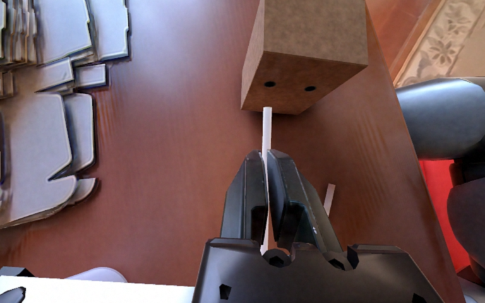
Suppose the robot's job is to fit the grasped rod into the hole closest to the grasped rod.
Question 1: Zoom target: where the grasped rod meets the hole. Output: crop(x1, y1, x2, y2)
crop(210, 40, 320, 150)
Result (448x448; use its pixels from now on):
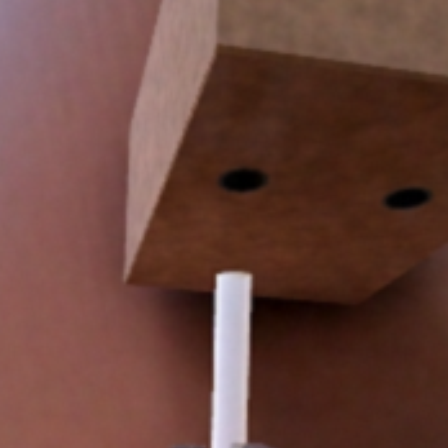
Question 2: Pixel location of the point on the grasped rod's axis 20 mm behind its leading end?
[230, 407]
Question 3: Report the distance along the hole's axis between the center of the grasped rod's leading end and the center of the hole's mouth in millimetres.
12.5 mm
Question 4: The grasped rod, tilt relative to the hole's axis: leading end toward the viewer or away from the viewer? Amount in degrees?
Toward, 12 degrees
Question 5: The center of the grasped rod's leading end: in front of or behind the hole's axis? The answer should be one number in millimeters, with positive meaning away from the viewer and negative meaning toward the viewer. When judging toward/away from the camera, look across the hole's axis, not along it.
4.7
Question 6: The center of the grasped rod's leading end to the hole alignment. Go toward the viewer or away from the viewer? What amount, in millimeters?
Toward, 4.7 mm
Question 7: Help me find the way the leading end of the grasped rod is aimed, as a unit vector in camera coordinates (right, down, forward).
[0.01, -1.00, -0.09]
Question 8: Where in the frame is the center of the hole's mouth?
[243, 180]
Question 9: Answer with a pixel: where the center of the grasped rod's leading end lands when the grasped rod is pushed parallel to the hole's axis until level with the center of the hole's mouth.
[235, 196]
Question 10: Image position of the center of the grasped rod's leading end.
[233, 275]
